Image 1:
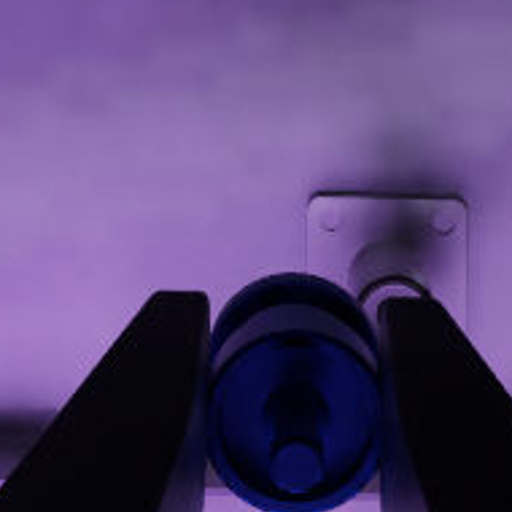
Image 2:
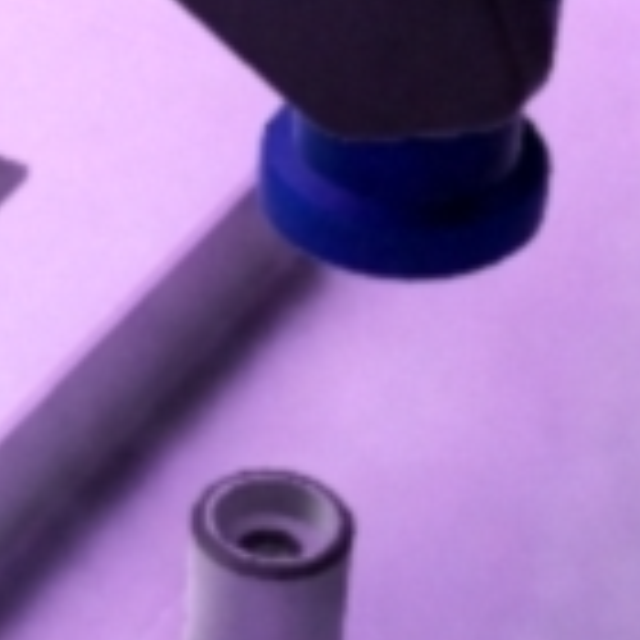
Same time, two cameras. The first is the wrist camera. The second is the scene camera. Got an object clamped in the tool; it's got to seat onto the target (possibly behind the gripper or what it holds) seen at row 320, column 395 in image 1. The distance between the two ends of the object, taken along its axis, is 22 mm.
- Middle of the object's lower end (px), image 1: [293, 355]
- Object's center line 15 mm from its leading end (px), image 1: [296, 424]
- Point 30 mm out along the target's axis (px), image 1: [423, 450]
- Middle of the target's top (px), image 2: [272, 517]
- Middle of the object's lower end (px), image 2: [399, 201]
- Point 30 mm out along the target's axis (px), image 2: [312, 15]
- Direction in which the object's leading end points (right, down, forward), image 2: [0.04, 0.80, 0.59]
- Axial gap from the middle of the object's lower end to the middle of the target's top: 0.015 m
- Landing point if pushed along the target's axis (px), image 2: [376, 425]
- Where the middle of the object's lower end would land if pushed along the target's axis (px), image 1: [296, 305]

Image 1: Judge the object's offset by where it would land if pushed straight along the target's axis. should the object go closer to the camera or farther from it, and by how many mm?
farther from the camera, 2 mm

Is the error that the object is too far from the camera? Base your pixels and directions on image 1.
No

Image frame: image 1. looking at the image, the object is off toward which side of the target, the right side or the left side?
the left side

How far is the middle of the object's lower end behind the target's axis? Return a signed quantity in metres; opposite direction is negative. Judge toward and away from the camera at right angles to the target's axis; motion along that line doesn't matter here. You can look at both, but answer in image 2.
+0.008

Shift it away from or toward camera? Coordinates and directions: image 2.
Toward
